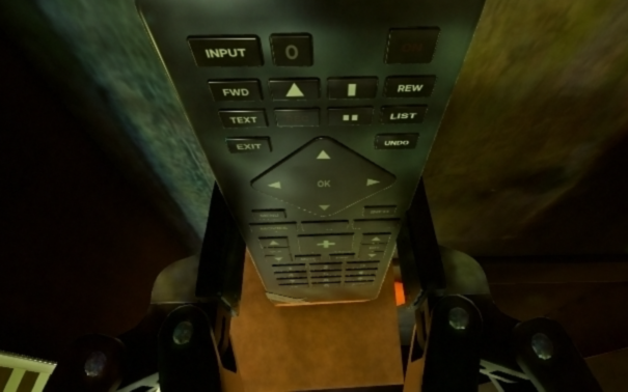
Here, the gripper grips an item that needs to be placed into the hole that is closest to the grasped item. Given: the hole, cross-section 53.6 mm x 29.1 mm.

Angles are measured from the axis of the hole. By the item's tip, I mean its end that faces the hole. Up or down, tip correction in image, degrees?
Up 17°
